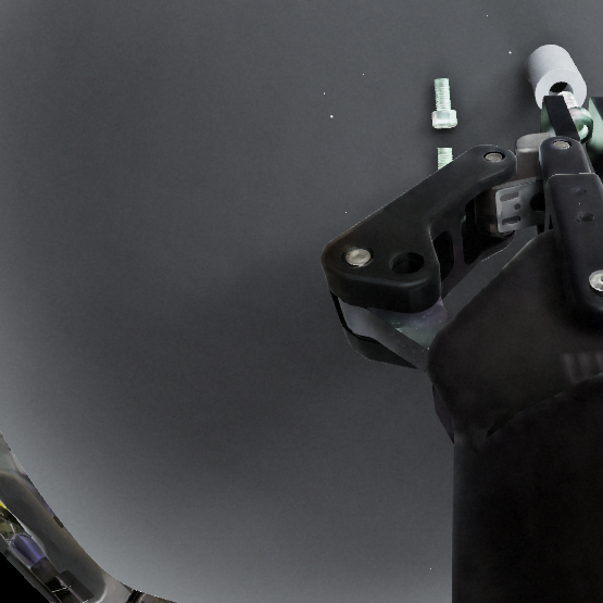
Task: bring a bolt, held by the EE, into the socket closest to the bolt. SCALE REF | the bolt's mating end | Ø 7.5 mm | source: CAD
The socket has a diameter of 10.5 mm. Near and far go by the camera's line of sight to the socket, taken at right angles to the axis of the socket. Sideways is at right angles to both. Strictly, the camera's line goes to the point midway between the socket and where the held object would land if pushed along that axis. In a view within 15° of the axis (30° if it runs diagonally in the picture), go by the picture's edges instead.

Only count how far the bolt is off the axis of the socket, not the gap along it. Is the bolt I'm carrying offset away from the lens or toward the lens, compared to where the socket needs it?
It's offset toward the lens.
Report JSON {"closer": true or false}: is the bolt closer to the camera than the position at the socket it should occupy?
{"closer": true}
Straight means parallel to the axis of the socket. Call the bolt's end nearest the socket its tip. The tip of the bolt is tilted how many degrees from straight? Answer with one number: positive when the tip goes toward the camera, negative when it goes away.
+6°
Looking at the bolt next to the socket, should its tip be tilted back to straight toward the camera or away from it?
Its tip should be tilted back away from the camera.
